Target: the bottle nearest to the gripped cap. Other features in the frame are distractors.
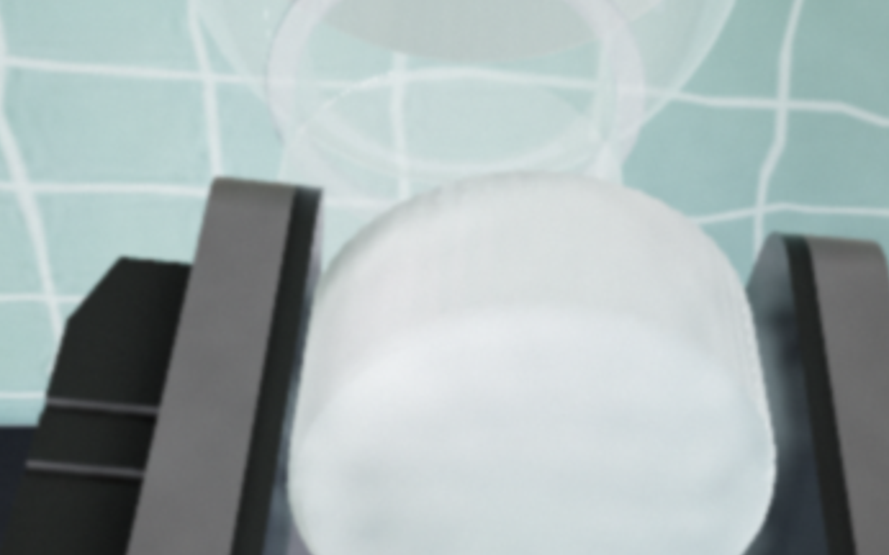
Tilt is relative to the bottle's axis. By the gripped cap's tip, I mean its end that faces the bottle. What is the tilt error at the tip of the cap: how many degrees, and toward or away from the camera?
4° away from the camera

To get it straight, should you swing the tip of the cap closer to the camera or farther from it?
closer

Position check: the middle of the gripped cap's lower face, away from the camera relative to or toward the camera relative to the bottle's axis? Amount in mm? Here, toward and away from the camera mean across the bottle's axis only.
0 mm

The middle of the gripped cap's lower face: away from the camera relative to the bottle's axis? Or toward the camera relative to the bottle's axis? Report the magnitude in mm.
0 mm
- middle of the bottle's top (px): [451, 206]
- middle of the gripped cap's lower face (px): [529, 348]
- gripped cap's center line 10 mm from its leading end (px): [532, 457]
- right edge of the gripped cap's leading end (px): [750, 349]
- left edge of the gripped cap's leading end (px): [302, 347]
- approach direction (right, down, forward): [-0.04, -0.65, 0.76]
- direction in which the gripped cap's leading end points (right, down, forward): [-0.05, -0.59, 0.81]
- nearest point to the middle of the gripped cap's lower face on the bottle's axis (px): [444, 351]
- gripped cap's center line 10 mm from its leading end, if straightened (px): [530, 464]
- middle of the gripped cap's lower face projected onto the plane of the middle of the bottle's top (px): [528, 204]
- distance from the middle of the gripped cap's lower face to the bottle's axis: 6 mm
